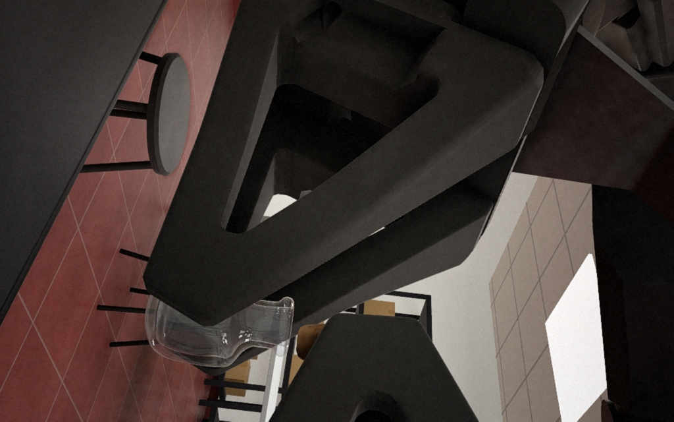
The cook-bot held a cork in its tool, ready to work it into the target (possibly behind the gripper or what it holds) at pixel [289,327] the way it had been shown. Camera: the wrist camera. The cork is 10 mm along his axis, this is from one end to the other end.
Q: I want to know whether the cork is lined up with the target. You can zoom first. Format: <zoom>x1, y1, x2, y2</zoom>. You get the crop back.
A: <zoom>250, 280, 390, 420</zoom>
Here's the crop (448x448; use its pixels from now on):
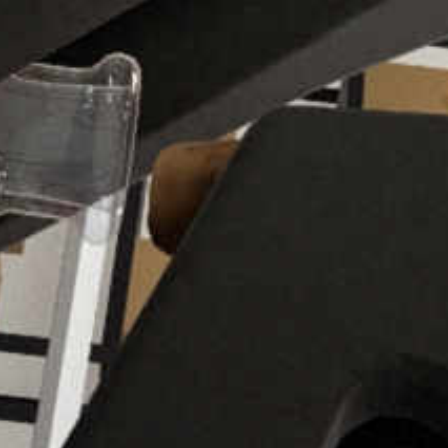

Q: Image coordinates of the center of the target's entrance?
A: [126, 151]

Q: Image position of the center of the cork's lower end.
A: [154, 195]

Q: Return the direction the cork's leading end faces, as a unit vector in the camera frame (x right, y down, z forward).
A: [-0.97, -0.06, 0.22]

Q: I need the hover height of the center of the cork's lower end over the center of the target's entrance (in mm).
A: 2.0 mm

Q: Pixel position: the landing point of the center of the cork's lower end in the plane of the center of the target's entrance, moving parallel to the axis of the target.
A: [115, 191]

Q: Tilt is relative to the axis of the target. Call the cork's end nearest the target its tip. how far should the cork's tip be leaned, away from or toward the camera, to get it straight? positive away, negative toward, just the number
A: -14°

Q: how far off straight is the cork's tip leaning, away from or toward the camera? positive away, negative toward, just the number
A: +14°

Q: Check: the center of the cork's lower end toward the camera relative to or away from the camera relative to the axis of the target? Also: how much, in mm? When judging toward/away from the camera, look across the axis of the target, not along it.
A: Hard to tell from this view: somewhere between 13.0 mm toward and 0.0 mm. I'd look again from closer, or from another side.
